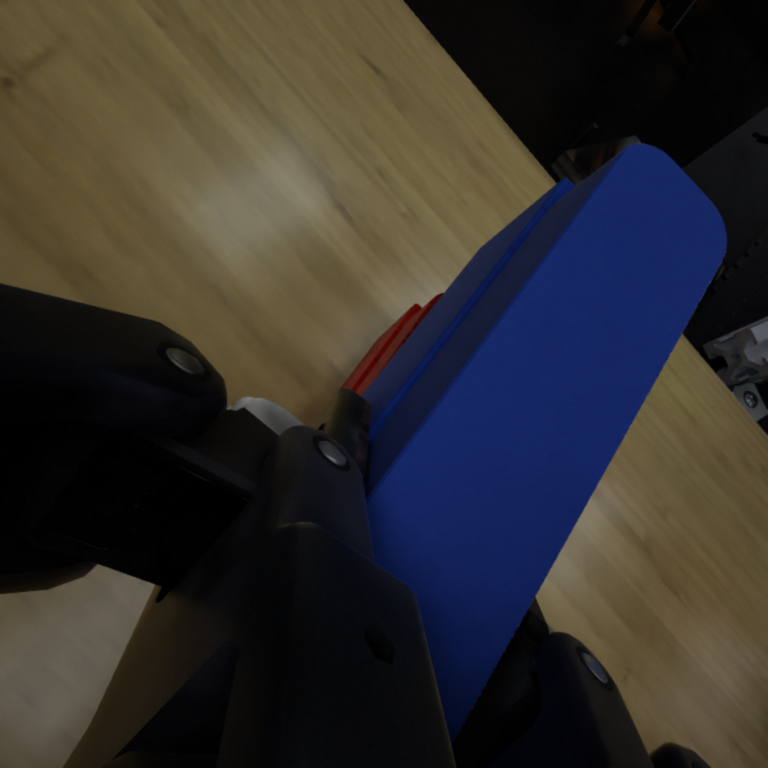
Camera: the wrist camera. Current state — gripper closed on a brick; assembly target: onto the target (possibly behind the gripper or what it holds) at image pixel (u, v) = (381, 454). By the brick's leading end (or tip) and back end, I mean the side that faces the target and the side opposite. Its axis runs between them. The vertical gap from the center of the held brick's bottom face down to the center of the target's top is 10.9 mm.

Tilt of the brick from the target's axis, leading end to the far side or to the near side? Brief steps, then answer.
If it were straight, the brick would be seen about 26° from end-on
It's seen about 19° from end-on
Its back end leans 26 - 19 = 7° to the near side, so its leading end points to the far side
Answer: far side
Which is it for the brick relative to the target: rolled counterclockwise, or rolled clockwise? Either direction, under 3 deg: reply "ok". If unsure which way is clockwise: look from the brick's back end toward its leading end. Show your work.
Across its leading end, its midline runs from (228, 673) to (518, 281)
Matched to the target, that would run from (234, 678) to (514, 278)
So it's rolled about 1° clockwise
Answer: ok
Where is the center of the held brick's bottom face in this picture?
(396, 447)
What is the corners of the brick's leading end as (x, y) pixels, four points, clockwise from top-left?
(481, 246), (554, 316), (283, 713), (171, 632)
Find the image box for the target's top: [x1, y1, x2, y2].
[183, 281, 507, 710]
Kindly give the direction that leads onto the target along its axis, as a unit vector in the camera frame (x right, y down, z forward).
[-0.39, 0.27, 0.88]
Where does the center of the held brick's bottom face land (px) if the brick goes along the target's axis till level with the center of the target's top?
(380, 453)
